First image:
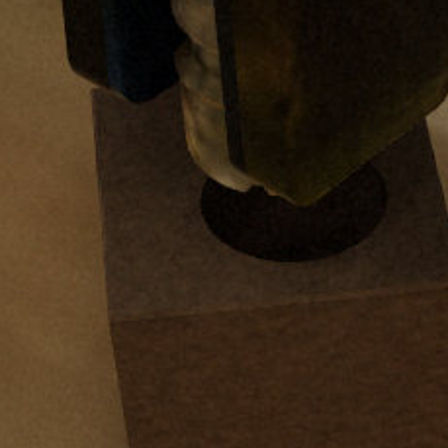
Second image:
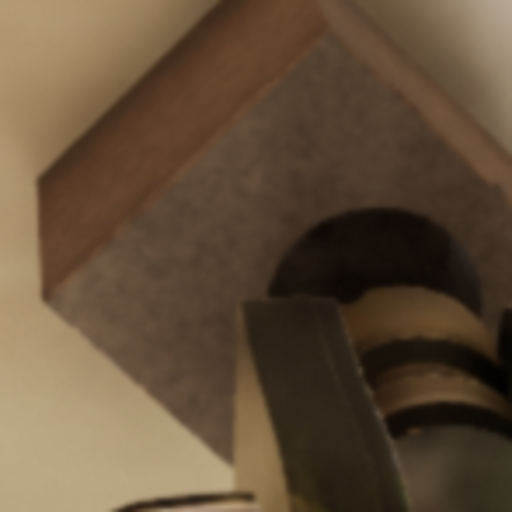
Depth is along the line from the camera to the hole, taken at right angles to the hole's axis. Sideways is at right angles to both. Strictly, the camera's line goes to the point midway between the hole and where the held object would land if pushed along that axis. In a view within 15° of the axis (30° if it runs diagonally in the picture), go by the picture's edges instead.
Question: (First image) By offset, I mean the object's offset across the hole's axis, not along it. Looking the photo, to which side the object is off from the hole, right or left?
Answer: Left

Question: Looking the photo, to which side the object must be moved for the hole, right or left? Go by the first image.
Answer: Right

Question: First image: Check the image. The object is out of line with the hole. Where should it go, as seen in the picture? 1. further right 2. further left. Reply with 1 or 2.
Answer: 1

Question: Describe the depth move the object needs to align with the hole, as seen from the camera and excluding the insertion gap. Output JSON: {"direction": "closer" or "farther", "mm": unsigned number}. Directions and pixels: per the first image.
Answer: {"direction": "farther", "mm": 2}

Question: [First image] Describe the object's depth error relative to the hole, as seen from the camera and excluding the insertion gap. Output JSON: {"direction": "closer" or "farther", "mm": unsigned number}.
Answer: {"direction": "closer", "mm": 2}

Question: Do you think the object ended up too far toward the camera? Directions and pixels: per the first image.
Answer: Yes
